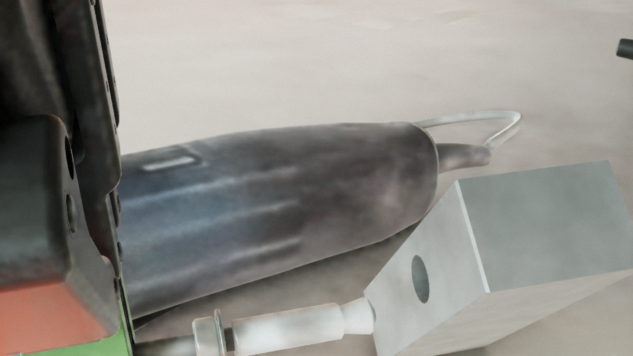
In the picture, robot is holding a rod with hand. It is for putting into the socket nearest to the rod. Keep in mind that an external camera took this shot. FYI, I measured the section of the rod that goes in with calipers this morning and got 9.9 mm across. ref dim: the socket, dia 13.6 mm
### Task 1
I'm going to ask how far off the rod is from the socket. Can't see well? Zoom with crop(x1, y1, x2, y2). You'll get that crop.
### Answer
crop(260, 96, 520, 356)
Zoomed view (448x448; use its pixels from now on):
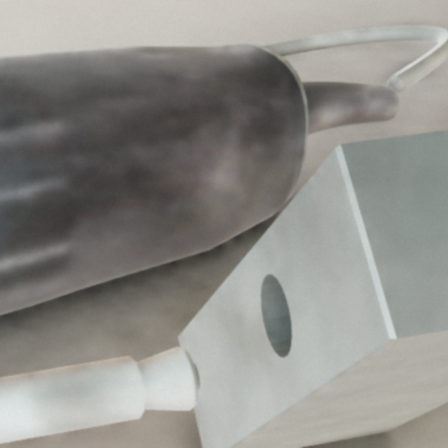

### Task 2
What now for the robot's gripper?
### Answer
Move the rod 7.3 mm up in the image and 4.5 mm away from the camera. Then slide it straight in.
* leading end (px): [195, 376]
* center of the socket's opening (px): [275, 315]
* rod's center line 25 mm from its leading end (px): [38, 403]
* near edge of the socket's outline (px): [289, 312]
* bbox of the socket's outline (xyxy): [260, 274, 291, 357]
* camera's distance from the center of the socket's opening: 20.5 cm
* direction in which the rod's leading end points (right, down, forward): [0.97, -0.13, 0.21]
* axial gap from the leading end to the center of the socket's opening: 16.3 mm
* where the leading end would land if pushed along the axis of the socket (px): [293, 359]
